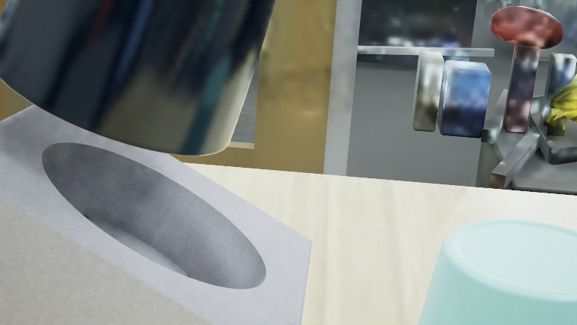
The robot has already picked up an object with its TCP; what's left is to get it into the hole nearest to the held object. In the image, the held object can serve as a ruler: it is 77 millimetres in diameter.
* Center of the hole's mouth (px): (157, 212)
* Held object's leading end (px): (111, 95)
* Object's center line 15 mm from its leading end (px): (128, 51)
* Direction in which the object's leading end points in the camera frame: [-0.39, 0.87, 0.29]
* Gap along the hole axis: 24 mm
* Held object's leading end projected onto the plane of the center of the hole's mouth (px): (73, 162)
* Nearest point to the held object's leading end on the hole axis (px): (196, 147)
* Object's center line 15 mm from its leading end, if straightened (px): (135, 53)

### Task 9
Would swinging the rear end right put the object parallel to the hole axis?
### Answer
Yes

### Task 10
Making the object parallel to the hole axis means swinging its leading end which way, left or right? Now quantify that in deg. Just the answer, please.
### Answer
8° left

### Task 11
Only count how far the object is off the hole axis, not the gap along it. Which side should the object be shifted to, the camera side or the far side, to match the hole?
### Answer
The camera side, 2 mm.

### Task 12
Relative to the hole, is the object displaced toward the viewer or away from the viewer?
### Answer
Away from the viewer

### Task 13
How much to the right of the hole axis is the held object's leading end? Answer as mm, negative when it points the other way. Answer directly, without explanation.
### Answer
-30

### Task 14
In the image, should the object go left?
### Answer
No

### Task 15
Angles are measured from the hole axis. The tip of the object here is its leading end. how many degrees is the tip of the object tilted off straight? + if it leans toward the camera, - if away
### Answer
-4°
